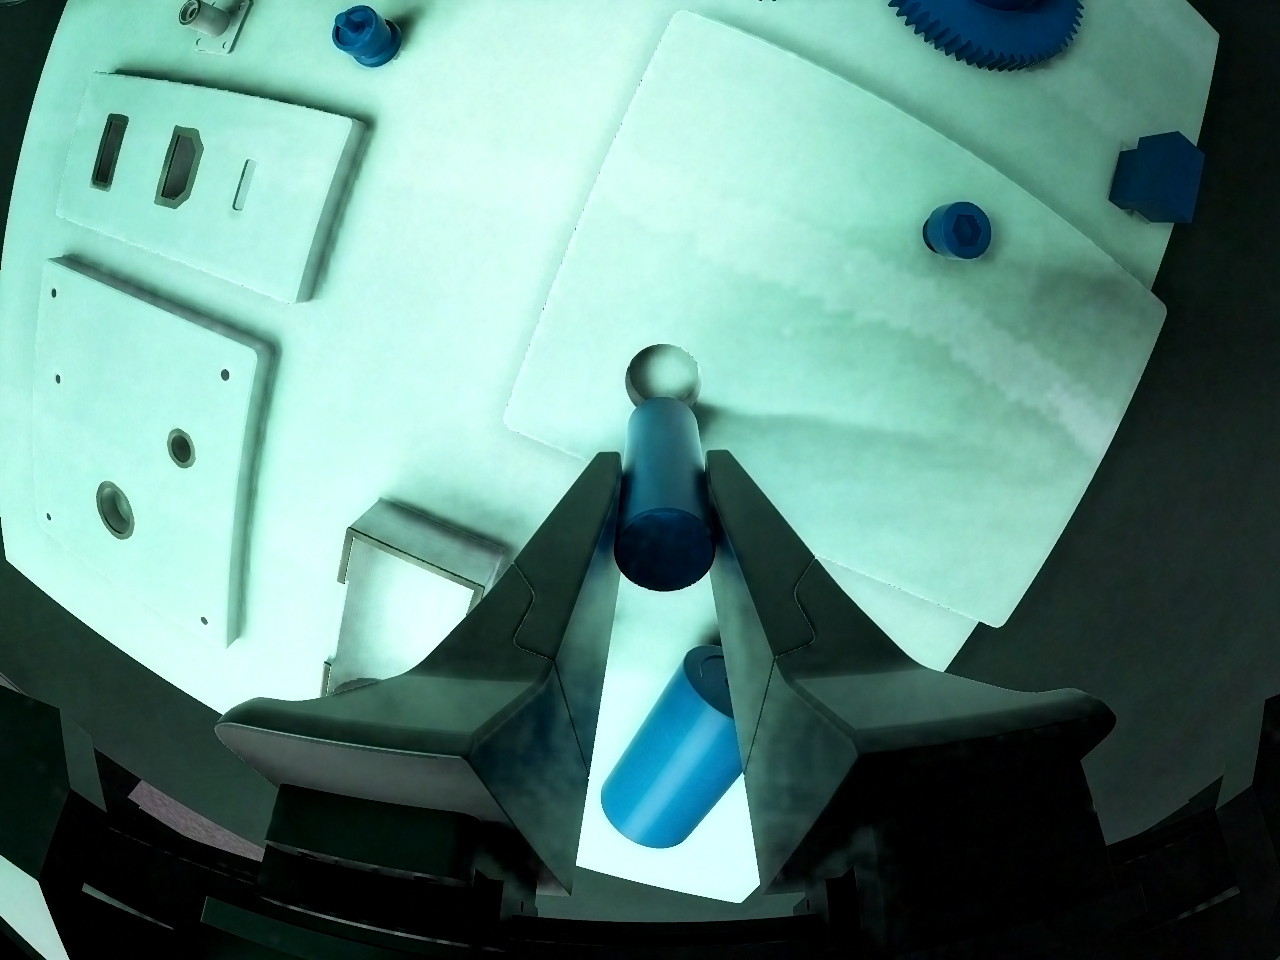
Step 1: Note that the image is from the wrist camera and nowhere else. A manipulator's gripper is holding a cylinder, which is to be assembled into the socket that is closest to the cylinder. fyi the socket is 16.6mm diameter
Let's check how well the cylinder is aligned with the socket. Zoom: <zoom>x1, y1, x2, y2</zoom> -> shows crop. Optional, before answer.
<zoom>480, 240, 840, 600</zoom>
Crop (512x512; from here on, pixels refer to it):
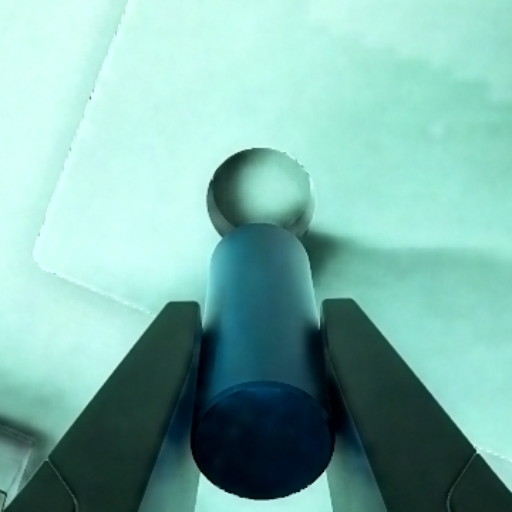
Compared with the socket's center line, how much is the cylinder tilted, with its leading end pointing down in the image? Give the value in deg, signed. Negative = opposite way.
-8
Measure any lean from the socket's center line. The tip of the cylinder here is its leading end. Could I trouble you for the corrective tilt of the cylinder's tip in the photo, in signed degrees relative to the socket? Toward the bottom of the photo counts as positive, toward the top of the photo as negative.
+8°
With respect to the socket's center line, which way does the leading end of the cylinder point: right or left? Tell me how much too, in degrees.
1° left
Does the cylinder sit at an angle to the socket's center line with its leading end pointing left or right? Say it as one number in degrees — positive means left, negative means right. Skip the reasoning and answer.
1
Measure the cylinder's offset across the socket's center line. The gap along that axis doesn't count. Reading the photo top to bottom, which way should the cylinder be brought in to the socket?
Toward the top
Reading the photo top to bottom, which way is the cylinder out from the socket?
Toward the bottom
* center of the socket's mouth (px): (260, 201)
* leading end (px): (259, 268)
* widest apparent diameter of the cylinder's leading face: 100 px
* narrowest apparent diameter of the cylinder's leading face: 91 px
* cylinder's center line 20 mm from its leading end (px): (260, 325)
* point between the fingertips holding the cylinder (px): (253, 331)
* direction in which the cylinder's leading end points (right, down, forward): [0.03, -0.46, 0.89]
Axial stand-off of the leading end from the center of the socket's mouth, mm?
Unclear from nearly end-on: probably 0 to 13 mm. A look from the side would help.
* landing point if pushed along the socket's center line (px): (259, 266)
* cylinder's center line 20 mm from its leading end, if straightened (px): (259, 306)
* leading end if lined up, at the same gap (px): (260, 202)
